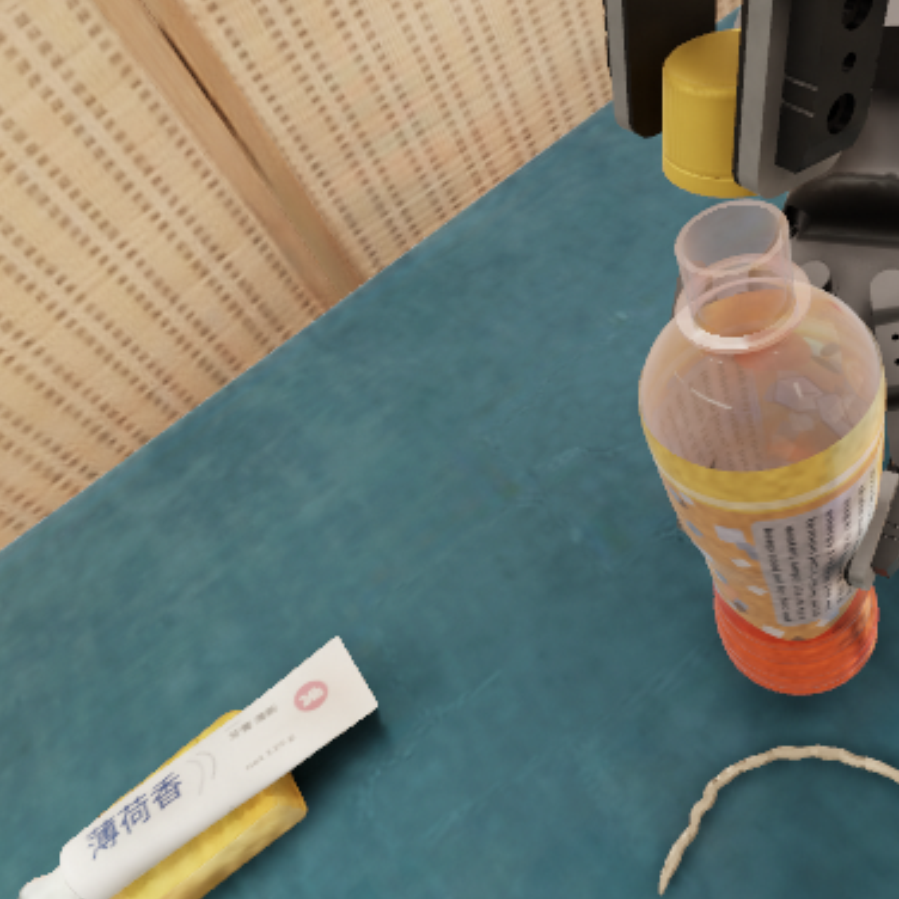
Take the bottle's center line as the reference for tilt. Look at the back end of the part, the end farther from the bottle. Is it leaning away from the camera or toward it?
Away
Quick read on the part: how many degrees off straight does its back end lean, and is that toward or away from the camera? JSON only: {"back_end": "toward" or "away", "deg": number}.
{"back_end": "away", "deg": 6}
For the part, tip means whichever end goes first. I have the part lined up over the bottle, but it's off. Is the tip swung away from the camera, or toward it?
Toward the camera.
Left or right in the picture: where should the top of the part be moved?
Left
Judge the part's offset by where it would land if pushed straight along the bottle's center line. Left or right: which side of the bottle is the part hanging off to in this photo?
right
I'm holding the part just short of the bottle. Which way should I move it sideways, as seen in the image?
Left.
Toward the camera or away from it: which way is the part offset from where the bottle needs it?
Away
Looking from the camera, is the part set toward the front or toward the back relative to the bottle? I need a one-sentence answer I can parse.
It is set toward the back.
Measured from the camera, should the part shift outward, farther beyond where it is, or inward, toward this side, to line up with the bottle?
Inward
